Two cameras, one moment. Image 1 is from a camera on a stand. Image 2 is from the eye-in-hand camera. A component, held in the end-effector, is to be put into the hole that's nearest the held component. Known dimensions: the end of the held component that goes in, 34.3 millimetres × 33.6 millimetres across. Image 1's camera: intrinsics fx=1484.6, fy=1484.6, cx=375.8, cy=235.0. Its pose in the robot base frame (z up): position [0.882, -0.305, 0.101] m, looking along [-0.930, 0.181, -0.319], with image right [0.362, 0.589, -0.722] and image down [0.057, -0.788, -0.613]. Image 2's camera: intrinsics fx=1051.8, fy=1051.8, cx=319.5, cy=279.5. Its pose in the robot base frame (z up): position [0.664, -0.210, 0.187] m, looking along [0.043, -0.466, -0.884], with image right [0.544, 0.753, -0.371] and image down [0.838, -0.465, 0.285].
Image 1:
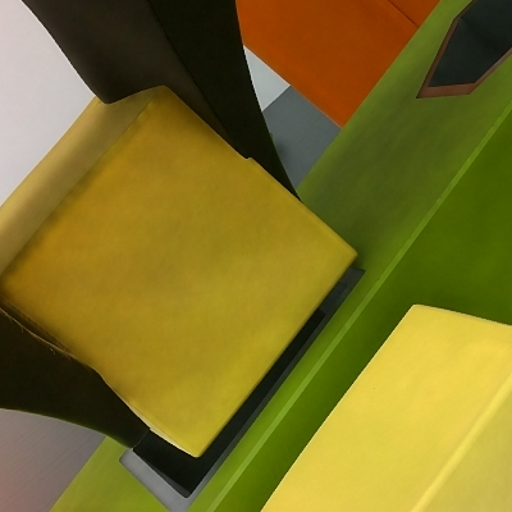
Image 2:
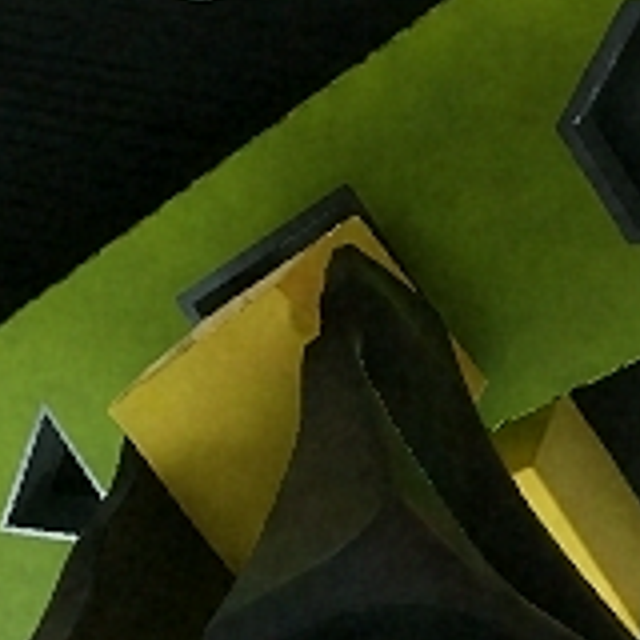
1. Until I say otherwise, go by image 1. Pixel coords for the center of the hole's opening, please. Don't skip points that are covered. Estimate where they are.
(233, 372)

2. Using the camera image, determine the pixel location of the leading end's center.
(237, 339)

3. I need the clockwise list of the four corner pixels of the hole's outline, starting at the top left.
(272, 264), (349, 284), (187, 501), (131, 449)

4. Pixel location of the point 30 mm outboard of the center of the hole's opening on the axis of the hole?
(65, 242)

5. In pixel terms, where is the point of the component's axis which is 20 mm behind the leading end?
(132, 248)

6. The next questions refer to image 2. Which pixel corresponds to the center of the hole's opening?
(322, 342)

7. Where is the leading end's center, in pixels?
(341, 349)

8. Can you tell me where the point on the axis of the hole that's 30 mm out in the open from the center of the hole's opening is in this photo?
(243, 415)

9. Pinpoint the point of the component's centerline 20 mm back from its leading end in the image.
(301, 402)

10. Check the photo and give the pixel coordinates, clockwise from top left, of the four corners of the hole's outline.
(191, 302), (348, 200), (466, 384), (300, 469)

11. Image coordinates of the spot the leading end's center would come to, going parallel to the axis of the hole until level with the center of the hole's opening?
(347, 342)

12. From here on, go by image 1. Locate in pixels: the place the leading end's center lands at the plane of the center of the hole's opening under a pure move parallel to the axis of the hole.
(254, 352)

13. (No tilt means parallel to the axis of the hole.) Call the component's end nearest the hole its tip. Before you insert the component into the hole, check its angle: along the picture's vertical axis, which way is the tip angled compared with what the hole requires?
Down

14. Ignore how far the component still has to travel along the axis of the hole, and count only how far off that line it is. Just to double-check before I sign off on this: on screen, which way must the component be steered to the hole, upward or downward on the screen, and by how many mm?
Downward, 4 mm

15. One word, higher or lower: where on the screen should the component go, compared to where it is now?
lower

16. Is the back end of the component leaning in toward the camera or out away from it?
toward

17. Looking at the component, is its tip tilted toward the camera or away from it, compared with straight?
away

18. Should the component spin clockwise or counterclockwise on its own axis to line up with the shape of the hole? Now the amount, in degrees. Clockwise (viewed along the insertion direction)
2 degrees clockwise

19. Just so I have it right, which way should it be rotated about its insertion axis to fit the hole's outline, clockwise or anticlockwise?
Clockwise

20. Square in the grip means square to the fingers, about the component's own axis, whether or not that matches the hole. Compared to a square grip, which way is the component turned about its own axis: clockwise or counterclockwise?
clockwise

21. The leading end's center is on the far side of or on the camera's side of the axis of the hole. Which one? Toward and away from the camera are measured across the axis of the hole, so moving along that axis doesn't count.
camera's side

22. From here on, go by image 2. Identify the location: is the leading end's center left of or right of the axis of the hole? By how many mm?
4 mm right
